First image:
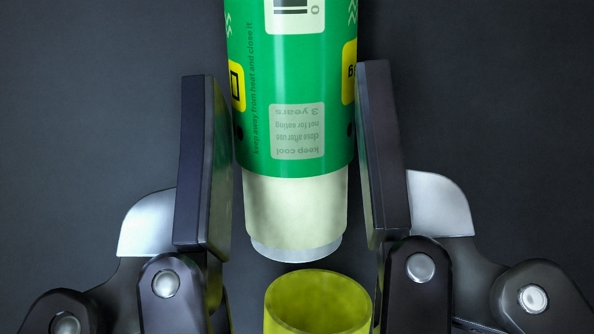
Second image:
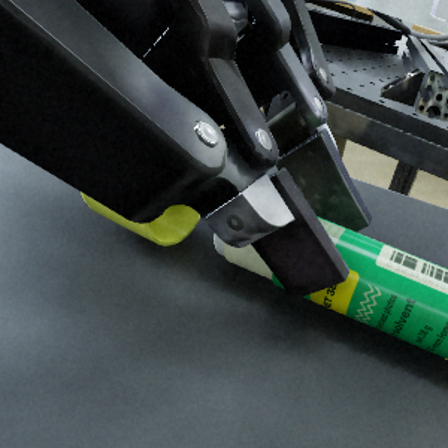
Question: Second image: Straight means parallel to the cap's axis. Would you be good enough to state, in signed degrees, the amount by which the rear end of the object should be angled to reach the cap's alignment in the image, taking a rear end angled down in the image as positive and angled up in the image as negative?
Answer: +3°

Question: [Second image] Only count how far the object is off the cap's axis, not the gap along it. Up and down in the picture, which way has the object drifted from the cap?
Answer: Up

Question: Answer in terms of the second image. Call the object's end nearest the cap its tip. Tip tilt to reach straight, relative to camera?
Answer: 3° away from the camera.

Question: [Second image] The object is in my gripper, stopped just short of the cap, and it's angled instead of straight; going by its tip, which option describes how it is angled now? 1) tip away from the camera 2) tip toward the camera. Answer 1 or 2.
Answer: 2

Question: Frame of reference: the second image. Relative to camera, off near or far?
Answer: Far

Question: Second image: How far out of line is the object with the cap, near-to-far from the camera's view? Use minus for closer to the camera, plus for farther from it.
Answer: +6.8 mm
